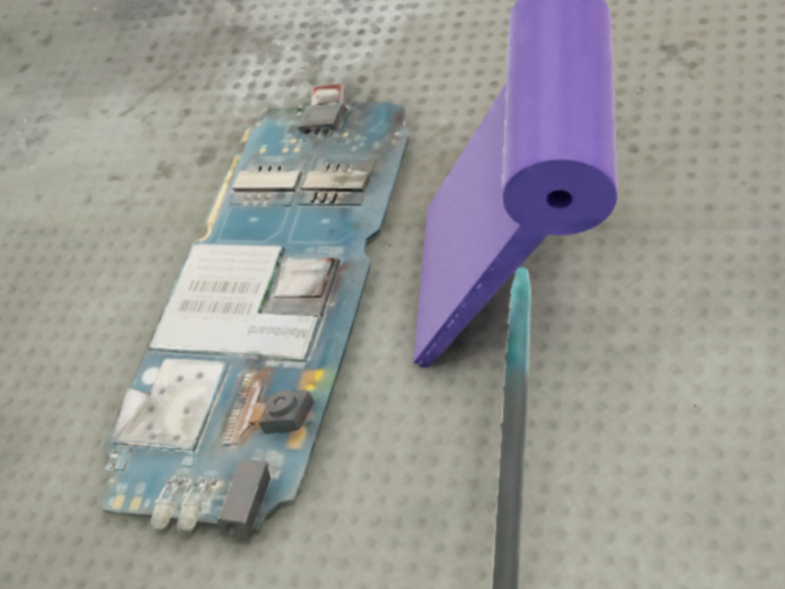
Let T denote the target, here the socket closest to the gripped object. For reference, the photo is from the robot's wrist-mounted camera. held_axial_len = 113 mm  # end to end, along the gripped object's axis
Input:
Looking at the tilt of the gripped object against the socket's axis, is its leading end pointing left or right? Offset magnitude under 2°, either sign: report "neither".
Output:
neither
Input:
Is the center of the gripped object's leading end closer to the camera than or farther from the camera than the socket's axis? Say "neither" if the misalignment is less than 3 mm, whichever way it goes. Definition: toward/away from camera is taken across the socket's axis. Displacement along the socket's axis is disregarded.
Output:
farther
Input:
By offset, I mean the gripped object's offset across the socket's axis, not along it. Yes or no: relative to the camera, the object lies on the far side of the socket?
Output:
Yes
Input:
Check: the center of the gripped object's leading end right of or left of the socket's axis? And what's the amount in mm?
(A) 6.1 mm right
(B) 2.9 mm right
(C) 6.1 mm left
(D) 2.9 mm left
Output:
C
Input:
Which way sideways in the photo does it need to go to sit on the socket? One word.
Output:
right
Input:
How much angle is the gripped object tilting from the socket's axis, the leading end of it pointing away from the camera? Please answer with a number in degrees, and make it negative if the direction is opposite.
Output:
-1
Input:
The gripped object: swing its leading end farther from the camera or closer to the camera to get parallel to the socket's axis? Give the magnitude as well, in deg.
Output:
farther, 1°
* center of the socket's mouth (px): [559, 199]
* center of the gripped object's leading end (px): [521, 271]
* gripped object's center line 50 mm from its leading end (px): [506, 554]
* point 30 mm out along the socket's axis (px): [558, 349]
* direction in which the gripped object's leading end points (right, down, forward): [0.06, -0.85, 0.52]
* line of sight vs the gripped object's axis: 54°
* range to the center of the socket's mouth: 17.7 cm
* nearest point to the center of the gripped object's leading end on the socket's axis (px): [559, 251]
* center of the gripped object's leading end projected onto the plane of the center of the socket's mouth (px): [523, 219]
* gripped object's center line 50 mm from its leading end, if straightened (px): [514, 553]
